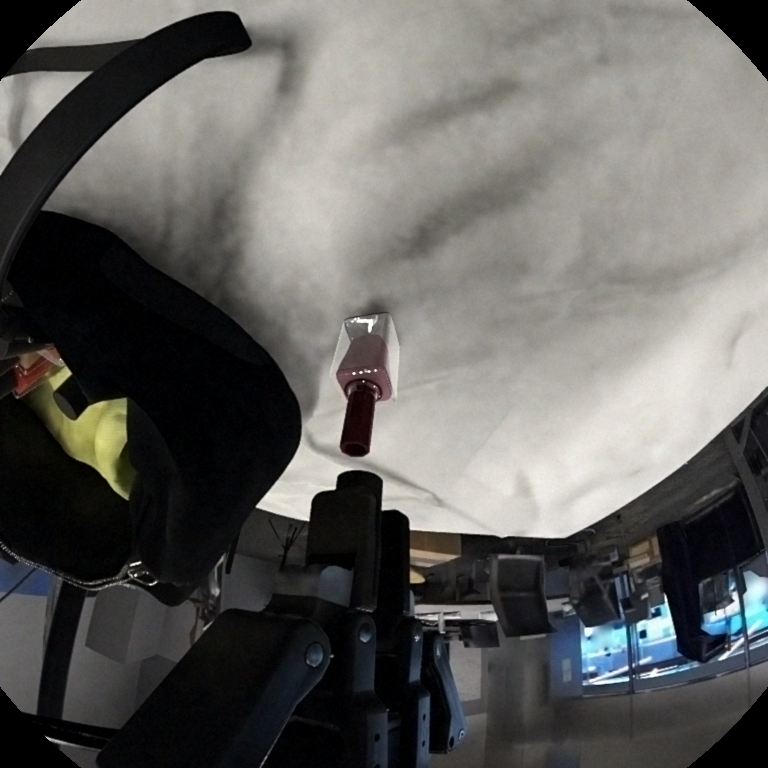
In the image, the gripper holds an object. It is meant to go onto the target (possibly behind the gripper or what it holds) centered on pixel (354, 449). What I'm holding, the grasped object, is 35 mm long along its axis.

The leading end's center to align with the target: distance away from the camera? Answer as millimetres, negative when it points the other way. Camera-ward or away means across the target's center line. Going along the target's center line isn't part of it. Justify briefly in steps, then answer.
Leading end at (359, 480), target at (354, 449)
Gap along the axis ≈ 17.6 mm
Pushed straight on, it lands at (365, 440)
Its miss has a component of 10.8 px towards the camera
Scale that way ≈ 1.32 px/mm
Offset = 10.8 / 1.32 = 8.2 mm
So: 8.2
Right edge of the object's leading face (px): (383, 482)
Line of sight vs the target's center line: 59 deg
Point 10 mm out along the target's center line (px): (351, 470)
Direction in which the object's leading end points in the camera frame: [0.04, -0.74, 0.67]
